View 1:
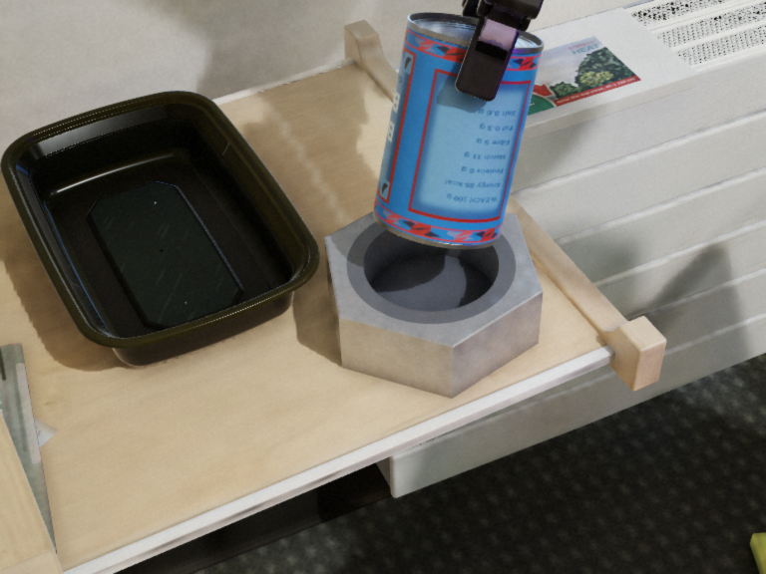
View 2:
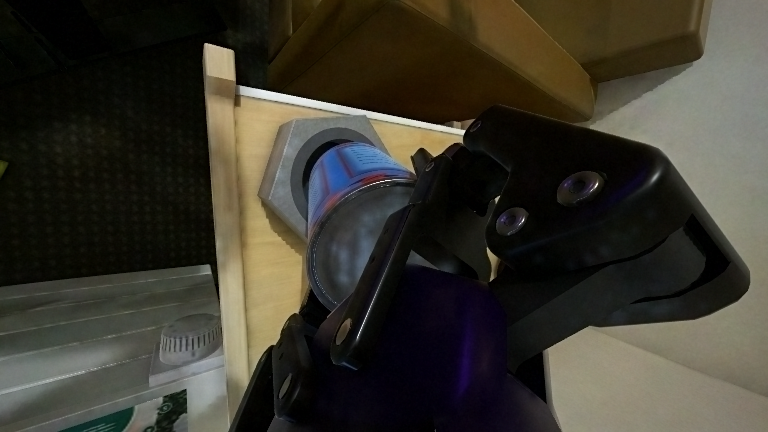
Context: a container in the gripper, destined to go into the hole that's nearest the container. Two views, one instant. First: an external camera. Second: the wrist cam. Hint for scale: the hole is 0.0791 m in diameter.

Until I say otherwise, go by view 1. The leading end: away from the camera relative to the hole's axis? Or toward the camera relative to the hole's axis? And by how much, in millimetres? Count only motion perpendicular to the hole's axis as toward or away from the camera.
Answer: away, 4.1 mm
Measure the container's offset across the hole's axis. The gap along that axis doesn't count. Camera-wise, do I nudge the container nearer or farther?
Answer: nearer
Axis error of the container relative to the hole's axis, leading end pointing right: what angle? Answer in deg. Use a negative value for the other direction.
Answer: -11
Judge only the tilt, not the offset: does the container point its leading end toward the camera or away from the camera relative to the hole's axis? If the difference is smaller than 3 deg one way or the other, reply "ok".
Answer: toward
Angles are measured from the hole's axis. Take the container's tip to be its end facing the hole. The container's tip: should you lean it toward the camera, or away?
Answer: away
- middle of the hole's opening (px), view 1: (430, 263)
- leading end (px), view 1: (435, 224)
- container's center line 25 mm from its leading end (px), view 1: (444, 183)
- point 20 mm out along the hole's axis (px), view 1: (431, 237)
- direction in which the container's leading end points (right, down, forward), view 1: [-0.17, 0.91, 0.37]
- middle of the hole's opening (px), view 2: (344, 183)
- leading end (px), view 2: (354, 187)
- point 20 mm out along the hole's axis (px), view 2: (355, 184)
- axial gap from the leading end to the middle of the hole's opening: 26.1 mm
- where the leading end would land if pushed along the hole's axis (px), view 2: (340, 185)
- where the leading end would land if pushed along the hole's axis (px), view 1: (435, 258)
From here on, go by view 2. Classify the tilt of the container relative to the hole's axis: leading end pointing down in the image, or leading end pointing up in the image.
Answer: up
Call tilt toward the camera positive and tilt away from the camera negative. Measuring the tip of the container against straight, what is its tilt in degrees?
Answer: -20°
